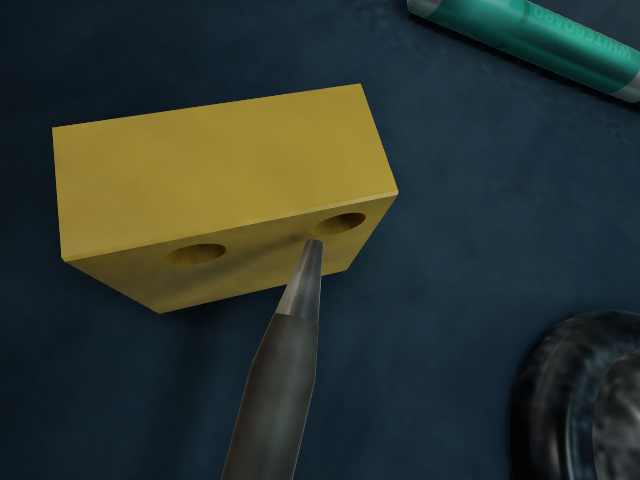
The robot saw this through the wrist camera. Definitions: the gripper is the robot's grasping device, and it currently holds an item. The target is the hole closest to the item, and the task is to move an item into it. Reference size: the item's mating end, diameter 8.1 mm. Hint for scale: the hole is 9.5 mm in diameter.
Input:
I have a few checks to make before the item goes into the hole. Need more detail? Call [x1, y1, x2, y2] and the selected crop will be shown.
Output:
[220, 170, 530, 480]
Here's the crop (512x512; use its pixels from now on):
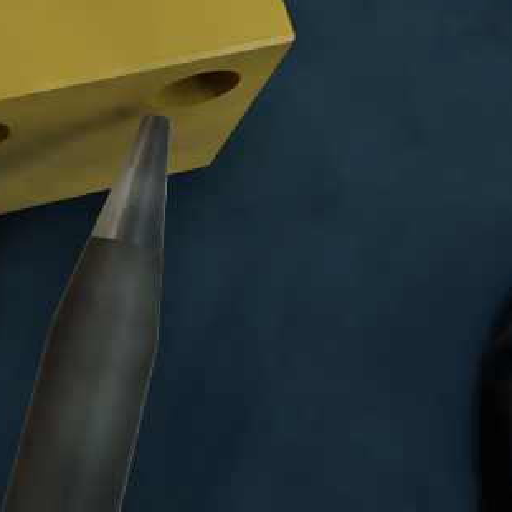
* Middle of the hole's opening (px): (195, 90)
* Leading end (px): (157, 119)
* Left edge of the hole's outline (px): (150, 103)
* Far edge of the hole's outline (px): (198, 104)
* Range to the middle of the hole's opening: 6.7 cm
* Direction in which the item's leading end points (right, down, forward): [0.22, -0.92, 0.32]
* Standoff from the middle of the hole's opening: 2.0 mm
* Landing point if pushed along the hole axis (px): (152, 100)
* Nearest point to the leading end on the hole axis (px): (201, 108)

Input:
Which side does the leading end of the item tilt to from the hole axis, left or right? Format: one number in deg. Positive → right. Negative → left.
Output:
+27

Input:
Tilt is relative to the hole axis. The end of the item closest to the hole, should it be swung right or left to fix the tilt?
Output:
It should be swung left.

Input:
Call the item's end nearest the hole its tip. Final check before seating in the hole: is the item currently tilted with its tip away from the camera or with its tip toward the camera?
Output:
It is tilted with its tip 5° away from the camera.

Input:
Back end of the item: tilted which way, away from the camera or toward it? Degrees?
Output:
Toward the camera, 5°
